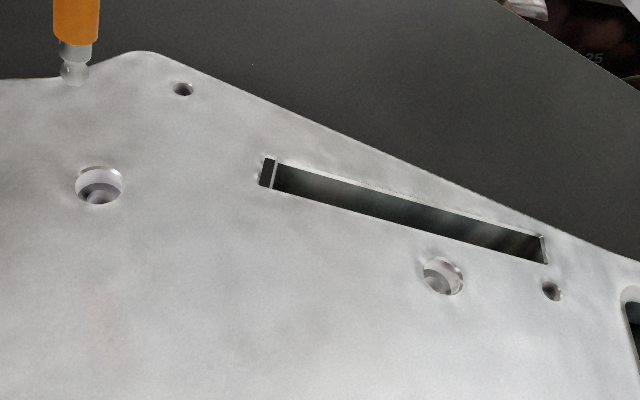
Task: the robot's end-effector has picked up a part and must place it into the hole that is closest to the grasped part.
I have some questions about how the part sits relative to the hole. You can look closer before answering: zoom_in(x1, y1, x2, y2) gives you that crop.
zoom_in(0, 0, 320, 320)
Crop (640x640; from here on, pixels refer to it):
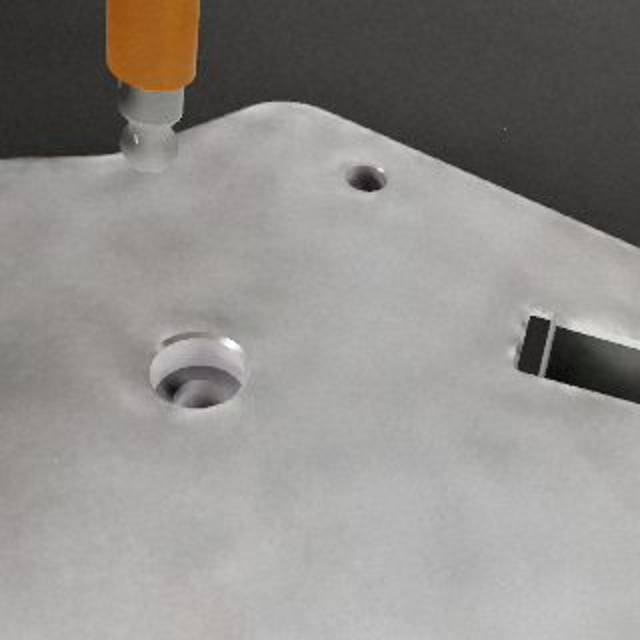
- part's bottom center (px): (148, 161)
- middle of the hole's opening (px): (198, 369)
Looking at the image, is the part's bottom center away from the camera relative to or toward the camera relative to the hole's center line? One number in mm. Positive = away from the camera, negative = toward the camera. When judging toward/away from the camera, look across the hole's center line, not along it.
-2.6
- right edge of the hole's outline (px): (245, 367)
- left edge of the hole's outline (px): (148, 372)
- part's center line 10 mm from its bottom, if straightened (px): (142, 81)
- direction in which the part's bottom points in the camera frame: [-0.35, 0.63, 0.70]
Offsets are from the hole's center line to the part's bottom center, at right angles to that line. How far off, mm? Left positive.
3.7 mm
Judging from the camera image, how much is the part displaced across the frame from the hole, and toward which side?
3.7 mm toward the left
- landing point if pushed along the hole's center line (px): (168, 387)
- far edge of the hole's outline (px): (195, 335)
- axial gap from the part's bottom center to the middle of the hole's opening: 38.7 mm
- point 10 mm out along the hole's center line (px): (195, 320)
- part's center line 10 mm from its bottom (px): (151, 79)
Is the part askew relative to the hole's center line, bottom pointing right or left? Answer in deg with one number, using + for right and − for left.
-4.7
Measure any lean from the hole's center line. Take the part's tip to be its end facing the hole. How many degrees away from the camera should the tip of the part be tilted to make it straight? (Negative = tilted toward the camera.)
2.3°
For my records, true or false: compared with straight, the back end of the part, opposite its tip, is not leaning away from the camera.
False
